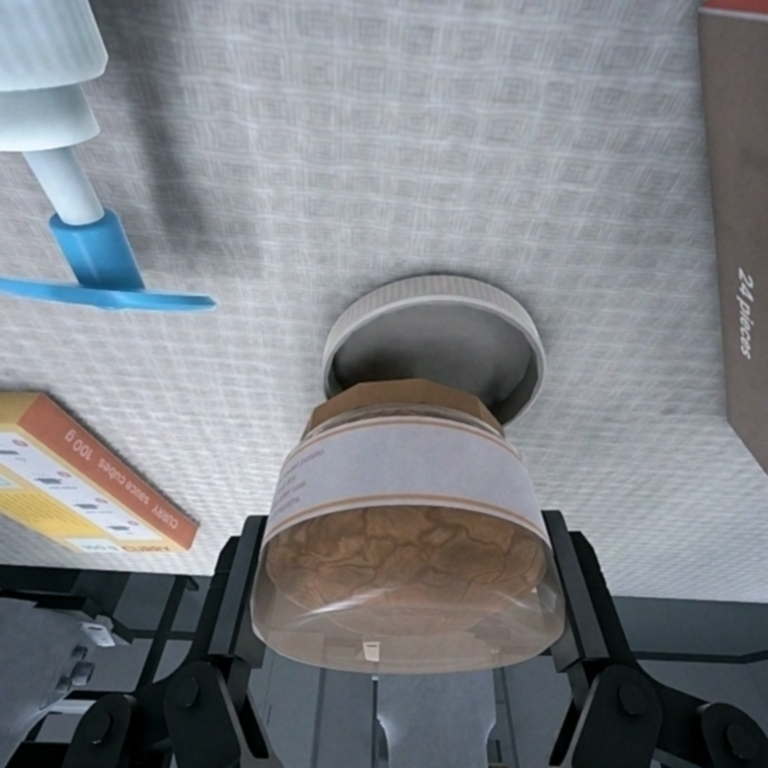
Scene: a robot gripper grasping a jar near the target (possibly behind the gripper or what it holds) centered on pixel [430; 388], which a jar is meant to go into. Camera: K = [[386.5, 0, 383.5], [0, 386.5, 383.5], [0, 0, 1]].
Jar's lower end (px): (401, 450)
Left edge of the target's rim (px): (329, 393)
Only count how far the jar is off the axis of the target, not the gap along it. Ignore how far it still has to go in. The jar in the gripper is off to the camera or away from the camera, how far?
Away from the camera, 16.0 mm.
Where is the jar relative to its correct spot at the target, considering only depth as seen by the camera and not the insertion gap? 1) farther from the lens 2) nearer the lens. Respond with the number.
1
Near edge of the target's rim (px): (430, 302)
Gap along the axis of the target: 16.5 mm
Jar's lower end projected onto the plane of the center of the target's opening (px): (400, 416)
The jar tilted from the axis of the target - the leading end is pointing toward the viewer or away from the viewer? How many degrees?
Away, 3°
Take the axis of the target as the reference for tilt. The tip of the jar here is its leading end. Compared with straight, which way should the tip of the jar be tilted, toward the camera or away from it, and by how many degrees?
Toward the camera, 3°
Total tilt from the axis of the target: 3°
